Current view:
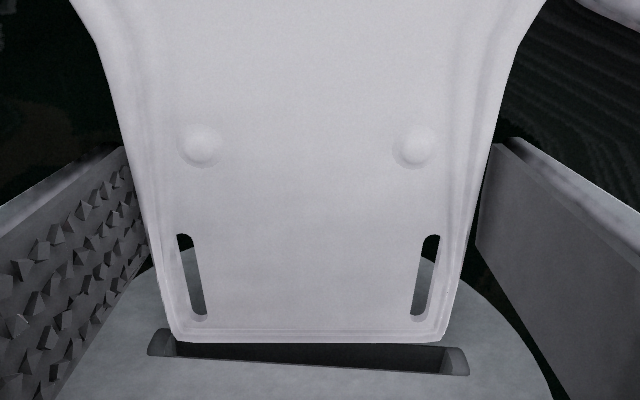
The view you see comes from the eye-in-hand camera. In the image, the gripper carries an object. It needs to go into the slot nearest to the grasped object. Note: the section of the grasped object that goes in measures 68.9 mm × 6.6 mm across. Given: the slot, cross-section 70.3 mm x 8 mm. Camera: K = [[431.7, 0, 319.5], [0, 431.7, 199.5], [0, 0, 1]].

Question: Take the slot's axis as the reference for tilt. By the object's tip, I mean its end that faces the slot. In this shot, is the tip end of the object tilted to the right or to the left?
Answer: It's tilted to the right.

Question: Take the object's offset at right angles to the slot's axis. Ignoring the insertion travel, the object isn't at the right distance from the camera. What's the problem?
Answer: It's too far from the camera.

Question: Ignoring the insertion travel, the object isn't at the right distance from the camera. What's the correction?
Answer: Bring it closer to the camera.
